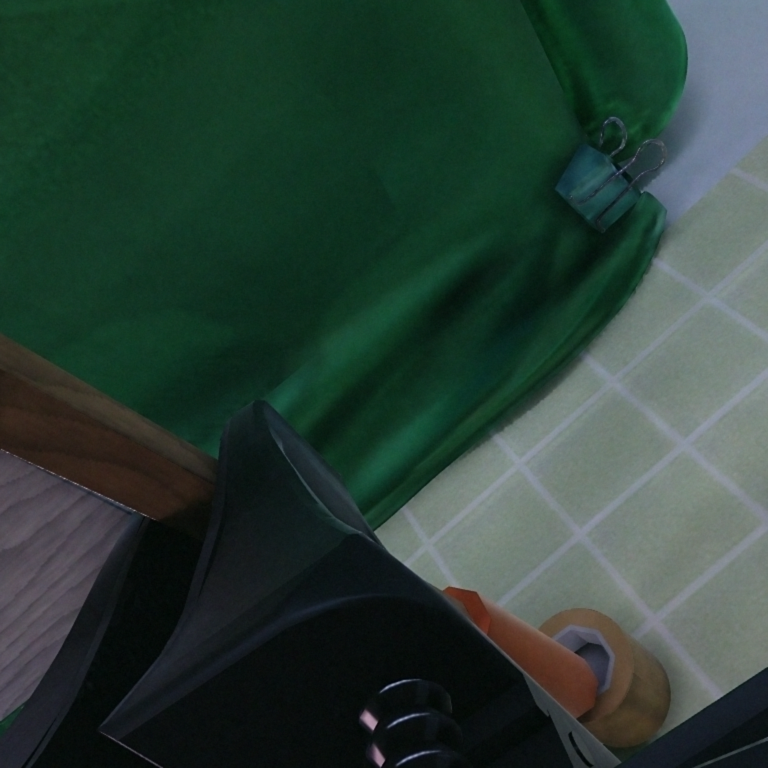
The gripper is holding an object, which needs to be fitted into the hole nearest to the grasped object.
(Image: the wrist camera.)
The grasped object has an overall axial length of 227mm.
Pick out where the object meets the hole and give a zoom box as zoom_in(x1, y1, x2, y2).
zoom_in(420, 528, 660, 768)
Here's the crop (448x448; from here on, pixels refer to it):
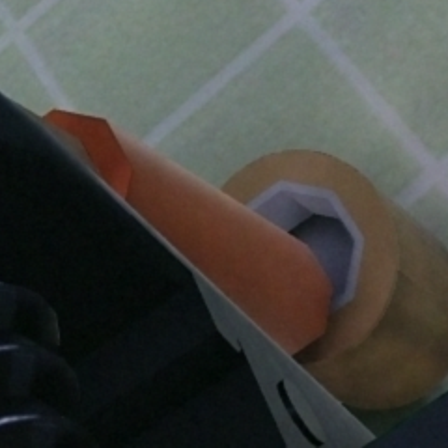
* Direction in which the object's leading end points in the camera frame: [0.49, 0.44, 0.75]
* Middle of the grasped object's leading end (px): [276, 296]
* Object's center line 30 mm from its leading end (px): [203, 258]
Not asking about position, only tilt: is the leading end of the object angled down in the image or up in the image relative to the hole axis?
Up
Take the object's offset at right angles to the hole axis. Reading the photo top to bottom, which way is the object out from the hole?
Toward the bottom
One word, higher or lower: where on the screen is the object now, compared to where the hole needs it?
lower
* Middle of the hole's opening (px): [292, 253]
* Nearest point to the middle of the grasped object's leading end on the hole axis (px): [282, 247]
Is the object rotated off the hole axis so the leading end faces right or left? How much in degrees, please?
Left, 3 deg
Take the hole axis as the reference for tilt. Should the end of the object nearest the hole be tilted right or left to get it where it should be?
right
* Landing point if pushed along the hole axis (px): [286, 302]
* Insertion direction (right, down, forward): [0.54, 0.49, 0.69]
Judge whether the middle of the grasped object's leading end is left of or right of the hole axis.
Left
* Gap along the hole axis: 3.9 mm
